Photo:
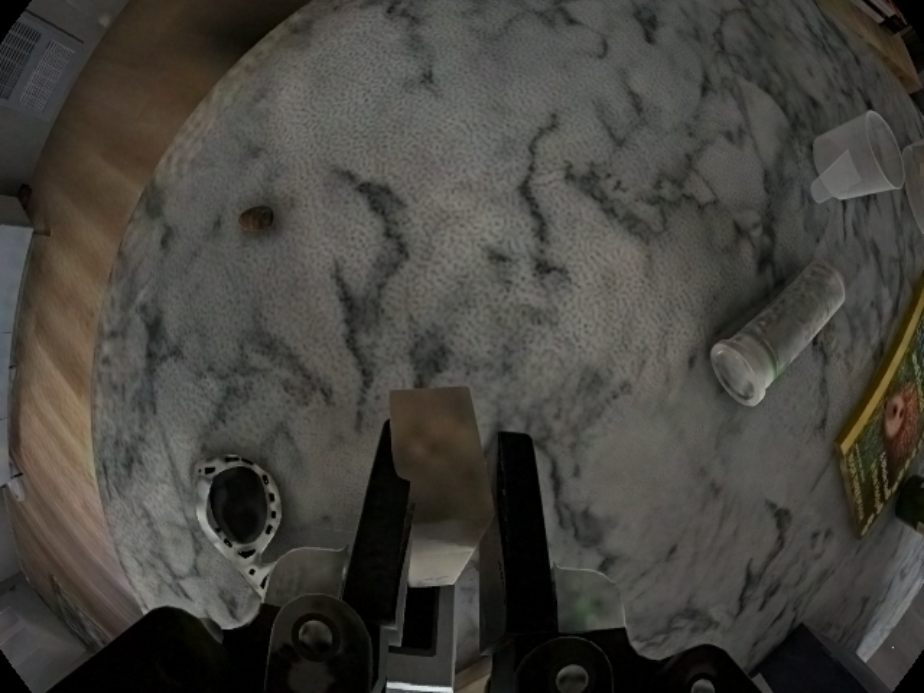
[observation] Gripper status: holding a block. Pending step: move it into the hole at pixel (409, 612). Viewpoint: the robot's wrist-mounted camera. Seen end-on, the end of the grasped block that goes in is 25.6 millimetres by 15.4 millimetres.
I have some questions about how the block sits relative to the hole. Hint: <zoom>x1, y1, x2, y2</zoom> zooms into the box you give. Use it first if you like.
<zoom>130, 213, 610, 693</zoom>
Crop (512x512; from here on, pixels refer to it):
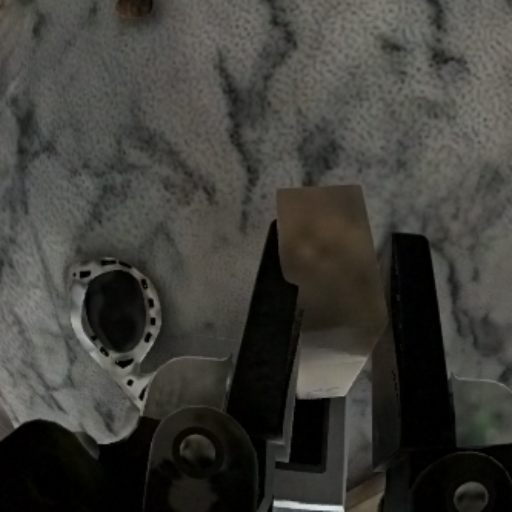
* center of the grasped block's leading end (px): (316, 360)
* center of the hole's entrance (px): (297, 425)
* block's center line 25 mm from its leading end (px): (316, 341)
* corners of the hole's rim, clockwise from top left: (277, 387), (325, 391), (320, 465), (268, 460)
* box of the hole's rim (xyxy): [268, 387, 325, 465]
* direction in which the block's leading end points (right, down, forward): [-0.08, 0.68, 0.73]
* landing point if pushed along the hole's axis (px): (319, 377)
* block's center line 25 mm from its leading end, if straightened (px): (310, 322)

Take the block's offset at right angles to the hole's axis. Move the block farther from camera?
No

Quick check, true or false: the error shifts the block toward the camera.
False

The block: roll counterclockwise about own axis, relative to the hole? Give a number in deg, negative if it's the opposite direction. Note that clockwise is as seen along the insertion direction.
10

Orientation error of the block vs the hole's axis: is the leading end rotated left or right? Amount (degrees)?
0°

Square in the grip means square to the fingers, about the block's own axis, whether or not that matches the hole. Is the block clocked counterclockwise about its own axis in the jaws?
yes

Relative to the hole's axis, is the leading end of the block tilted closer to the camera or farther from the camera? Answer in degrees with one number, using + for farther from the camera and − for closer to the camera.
13
